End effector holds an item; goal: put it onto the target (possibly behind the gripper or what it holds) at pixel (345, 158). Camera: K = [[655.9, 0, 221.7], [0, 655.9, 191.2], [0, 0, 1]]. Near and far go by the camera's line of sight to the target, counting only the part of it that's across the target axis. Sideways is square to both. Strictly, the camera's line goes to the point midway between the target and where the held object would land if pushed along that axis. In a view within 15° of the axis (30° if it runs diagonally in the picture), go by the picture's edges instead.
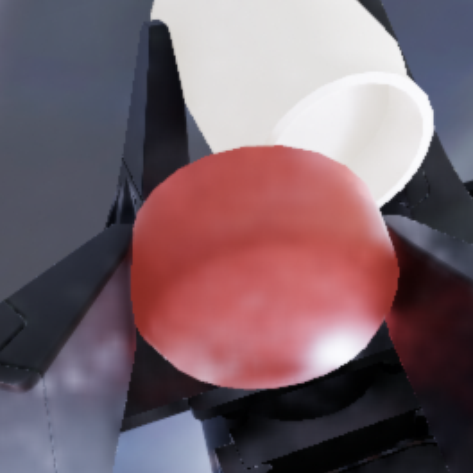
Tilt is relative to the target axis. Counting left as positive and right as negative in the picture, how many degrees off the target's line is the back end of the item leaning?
13°
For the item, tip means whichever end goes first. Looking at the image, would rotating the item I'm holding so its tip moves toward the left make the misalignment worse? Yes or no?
No
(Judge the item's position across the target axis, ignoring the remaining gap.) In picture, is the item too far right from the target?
No
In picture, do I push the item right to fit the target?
Yes
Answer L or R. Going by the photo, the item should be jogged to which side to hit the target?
R
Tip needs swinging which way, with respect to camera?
Toward the camera.
